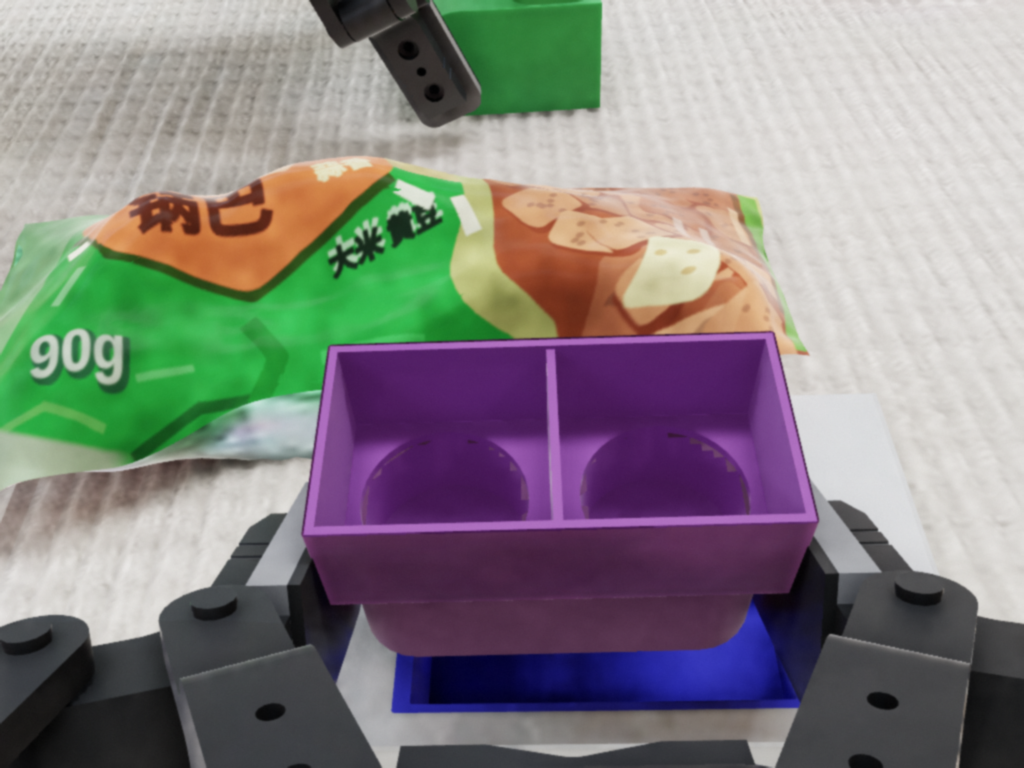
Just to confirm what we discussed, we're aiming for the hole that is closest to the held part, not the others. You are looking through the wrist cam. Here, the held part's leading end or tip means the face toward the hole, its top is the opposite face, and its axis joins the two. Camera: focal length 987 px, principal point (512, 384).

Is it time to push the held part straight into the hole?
Not yet. Tilt the held part's top 6° further from the camera, pivoting on its leading end. Shift the held part 8.5 mm to the right. Then guide it straight in.

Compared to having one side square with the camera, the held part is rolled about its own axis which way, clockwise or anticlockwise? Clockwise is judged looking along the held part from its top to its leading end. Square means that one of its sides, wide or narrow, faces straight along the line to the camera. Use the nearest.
anticlockwise
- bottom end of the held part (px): (554, 571)
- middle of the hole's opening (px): (606, 611)
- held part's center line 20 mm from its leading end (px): (554, 504)
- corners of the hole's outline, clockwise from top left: (424, 535), (780, 528), (818, 699), (409, 704)
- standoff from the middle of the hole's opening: 11.5 mm
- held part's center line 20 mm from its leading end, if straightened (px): (552, 494)
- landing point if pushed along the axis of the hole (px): (555, 609)
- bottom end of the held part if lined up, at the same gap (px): (607, 572)
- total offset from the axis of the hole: 8.5 mm
